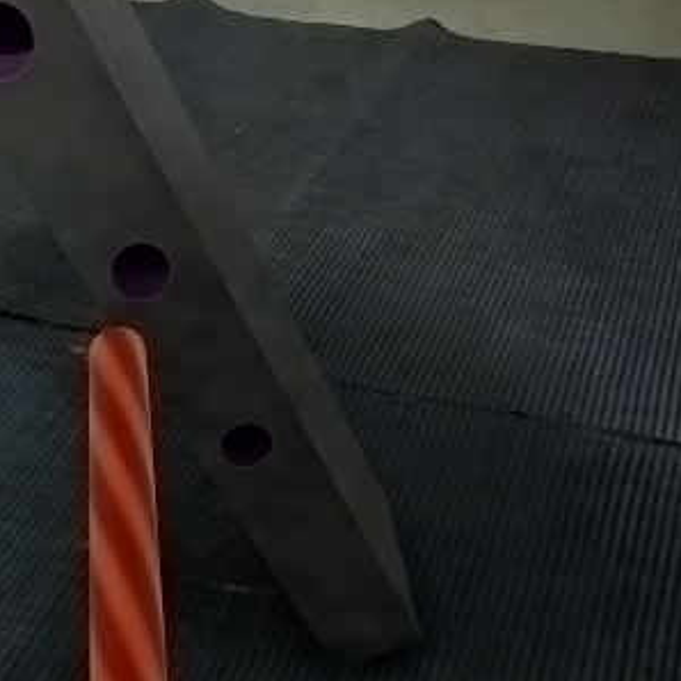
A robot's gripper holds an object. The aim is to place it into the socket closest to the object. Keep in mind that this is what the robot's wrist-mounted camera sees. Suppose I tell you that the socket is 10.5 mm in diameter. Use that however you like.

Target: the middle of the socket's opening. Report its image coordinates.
x=140, y=271
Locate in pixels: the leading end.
x=117, y=351
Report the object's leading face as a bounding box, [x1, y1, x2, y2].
[89, 325, 145, 376]
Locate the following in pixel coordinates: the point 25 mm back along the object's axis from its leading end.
x=120, y=447
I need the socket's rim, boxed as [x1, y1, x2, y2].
[111, 242, 169, 299]
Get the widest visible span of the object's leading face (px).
56
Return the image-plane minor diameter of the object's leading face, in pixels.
51
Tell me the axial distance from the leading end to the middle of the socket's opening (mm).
39.0
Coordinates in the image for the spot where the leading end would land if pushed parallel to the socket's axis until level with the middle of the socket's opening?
x=118, y=234
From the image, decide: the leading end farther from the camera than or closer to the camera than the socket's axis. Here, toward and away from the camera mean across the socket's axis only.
closer
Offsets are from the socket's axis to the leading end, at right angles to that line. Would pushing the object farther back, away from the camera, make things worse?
No
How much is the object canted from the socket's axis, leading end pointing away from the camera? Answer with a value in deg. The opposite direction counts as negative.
0.1
